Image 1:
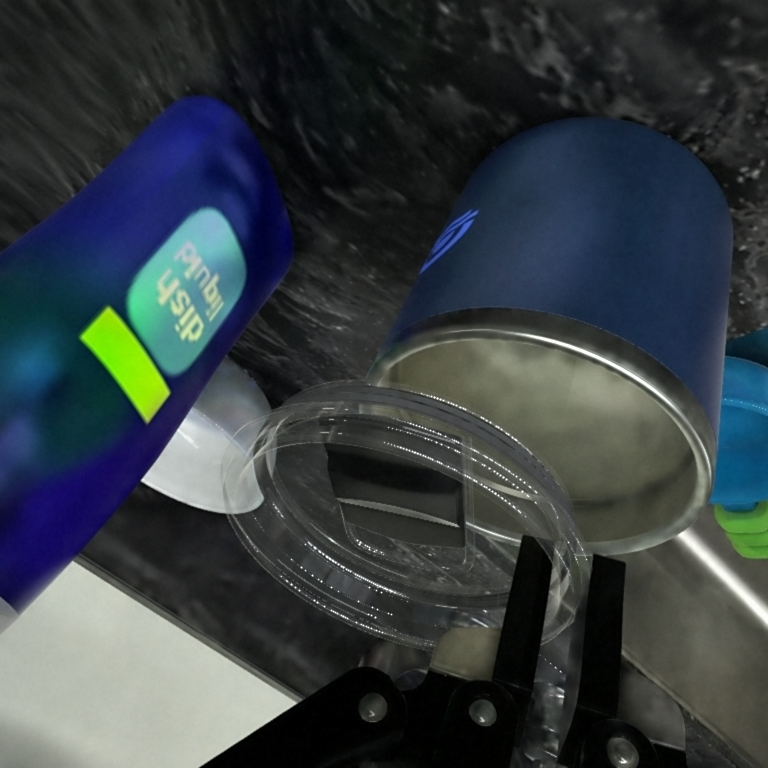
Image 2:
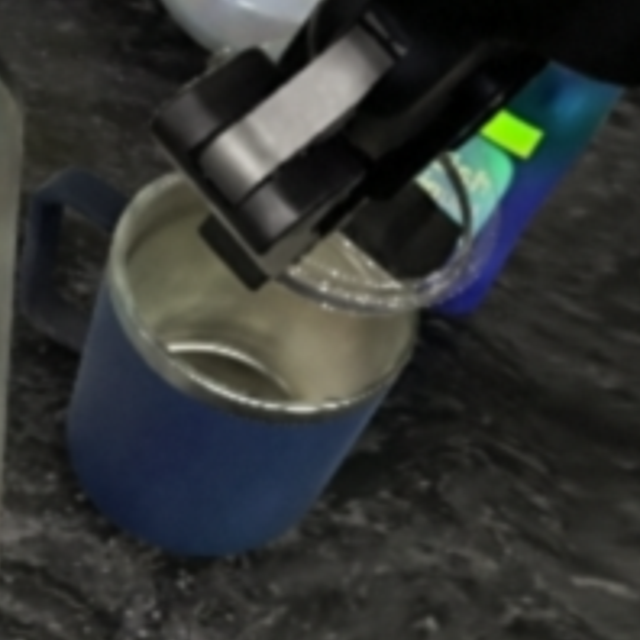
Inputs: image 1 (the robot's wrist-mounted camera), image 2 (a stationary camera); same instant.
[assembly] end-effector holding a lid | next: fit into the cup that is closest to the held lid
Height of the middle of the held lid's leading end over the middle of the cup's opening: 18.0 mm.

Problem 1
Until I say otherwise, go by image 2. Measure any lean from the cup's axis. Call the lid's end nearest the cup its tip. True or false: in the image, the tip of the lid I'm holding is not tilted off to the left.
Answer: False

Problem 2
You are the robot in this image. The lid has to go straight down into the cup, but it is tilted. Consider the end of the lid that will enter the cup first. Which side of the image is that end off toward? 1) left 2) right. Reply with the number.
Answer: 1

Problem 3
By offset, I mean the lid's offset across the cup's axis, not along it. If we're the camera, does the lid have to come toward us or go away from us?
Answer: toward us

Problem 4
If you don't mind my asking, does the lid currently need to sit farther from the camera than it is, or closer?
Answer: closer

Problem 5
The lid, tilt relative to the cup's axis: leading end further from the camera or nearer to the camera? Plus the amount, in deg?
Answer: Further, 3.5°

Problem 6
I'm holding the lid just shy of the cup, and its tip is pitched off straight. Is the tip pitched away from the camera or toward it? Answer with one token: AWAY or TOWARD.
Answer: AWAY
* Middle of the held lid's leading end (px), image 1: (411,497)
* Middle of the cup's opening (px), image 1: (519,461)
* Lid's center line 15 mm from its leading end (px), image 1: (392,547)
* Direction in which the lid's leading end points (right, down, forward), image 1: [0.33, -0.67, 0.67]
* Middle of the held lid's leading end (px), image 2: (338,197)
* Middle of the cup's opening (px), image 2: (275,276)
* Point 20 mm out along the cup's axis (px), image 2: (295,232)
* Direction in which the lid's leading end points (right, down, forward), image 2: [-0.45, 0.46, 0.76]
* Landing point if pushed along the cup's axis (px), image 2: (319,237)
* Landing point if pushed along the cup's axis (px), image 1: (433,441)
